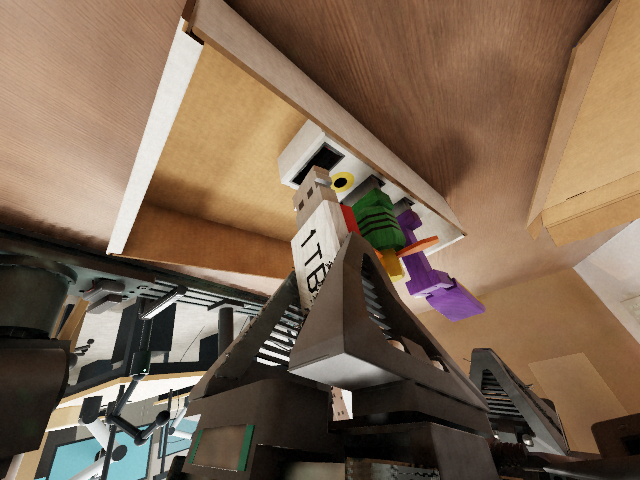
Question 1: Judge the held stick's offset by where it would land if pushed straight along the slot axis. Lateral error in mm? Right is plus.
-8 mm

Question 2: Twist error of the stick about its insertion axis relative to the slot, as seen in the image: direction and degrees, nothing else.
counterclockwise 10°

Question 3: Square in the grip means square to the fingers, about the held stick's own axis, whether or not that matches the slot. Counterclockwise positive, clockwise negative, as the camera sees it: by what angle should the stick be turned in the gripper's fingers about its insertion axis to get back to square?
-10°

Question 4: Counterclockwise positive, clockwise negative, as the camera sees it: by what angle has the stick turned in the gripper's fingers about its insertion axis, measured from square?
10°
